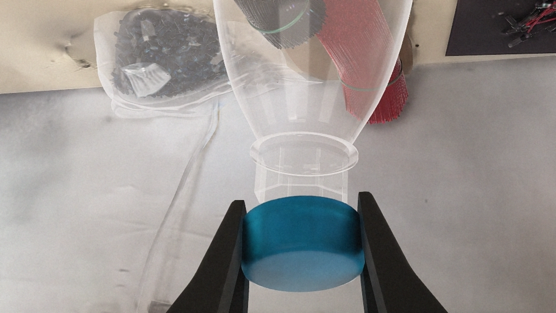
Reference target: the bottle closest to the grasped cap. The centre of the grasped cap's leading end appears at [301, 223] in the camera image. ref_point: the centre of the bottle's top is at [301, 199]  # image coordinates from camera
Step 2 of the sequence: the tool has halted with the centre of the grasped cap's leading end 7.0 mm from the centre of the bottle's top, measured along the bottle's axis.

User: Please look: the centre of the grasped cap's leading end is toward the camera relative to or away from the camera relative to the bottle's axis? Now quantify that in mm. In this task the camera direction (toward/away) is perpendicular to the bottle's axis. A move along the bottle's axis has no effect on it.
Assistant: 0 mm
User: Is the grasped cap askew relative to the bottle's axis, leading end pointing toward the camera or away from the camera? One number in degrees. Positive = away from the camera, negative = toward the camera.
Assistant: 11.2
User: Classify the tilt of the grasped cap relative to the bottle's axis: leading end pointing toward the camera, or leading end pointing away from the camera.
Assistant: Away
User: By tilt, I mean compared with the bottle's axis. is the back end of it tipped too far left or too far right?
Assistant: right
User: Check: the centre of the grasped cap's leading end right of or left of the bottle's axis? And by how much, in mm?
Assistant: 0 mm
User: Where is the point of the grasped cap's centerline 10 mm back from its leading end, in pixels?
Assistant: [302, 257]
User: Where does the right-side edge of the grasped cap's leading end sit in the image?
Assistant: [360, 222]
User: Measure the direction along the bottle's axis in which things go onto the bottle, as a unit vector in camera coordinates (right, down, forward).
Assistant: [0.06, -0.93, 0.37]
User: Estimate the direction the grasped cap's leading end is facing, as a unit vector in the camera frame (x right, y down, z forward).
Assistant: [-0.02, -0.84, 0.54]
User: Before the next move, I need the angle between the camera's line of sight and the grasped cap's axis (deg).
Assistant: 64.0
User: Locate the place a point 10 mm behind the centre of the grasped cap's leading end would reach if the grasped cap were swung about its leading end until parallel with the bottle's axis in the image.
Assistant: [299, 259]
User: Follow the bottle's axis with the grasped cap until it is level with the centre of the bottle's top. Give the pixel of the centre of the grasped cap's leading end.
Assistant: [302, 199]
